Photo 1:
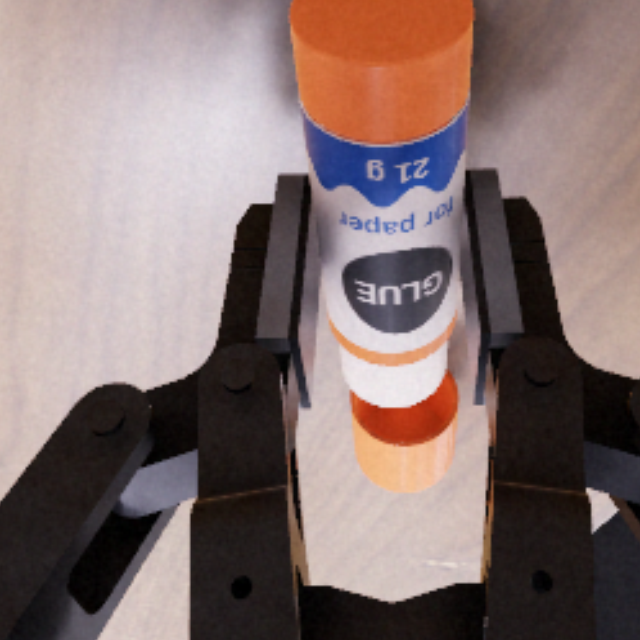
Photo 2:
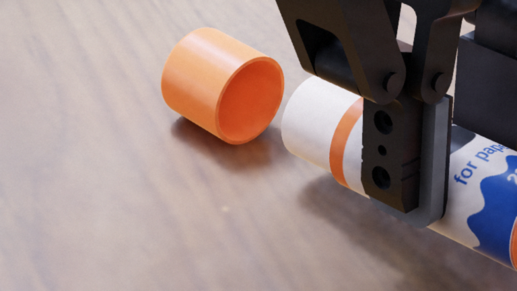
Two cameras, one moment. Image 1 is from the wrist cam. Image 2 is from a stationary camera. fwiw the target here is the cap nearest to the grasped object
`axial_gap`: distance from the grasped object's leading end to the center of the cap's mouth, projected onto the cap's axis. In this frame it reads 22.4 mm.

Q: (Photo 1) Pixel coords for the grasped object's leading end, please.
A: (394, 359)
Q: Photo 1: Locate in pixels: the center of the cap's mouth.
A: (404, 395)
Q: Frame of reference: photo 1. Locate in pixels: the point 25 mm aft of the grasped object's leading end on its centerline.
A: (391, 296)
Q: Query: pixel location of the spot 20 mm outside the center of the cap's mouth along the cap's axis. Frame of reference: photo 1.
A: (404, 348)
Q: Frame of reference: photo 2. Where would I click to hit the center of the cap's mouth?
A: (250, 100)
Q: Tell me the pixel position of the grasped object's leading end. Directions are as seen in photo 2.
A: (311, 114)
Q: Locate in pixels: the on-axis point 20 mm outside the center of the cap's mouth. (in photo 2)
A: (298, 128)
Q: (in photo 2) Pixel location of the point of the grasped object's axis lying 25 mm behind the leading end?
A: (376, 145)
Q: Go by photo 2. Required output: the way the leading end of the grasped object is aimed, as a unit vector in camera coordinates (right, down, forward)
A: [-0.70, -0.35, 0.63]
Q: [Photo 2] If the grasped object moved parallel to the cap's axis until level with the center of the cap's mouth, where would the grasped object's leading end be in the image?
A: (257, 84)
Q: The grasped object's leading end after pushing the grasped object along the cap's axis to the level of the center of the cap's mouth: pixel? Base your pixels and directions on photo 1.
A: (395, 411)
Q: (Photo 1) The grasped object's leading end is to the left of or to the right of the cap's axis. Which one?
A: left
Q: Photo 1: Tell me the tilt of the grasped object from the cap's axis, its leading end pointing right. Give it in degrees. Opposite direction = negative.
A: +1
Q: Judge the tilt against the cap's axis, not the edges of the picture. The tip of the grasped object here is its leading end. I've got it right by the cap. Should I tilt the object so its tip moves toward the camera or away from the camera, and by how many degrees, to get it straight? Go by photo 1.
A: Tip toward the camera, 3°
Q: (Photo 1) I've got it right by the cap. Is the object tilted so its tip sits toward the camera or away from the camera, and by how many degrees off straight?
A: Tip away from the camera, 3°
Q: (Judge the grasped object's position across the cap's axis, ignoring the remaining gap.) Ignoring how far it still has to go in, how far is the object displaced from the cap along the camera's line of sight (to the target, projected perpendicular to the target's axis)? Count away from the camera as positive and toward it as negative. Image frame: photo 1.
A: -4.6 mm
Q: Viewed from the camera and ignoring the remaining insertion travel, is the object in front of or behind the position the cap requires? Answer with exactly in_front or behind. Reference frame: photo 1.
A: in_front
